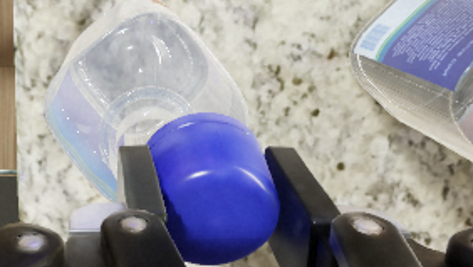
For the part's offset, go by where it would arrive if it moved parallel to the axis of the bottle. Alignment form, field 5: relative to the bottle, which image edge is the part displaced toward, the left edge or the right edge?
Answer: Right edge
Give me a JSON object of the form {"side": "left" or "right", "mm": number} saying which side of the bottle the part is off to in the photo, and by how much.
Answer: {"side": "right", "mm": 11.7}
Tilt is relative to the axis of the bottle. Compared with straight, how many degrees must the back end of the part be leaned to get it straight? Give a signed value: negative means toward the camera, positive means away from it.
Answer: -20°
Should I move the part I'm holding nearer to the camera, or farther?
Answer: I should move it farther.
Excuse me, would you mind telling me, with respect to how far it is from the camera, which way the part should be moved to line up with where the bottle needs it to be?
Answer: Farther from the camera
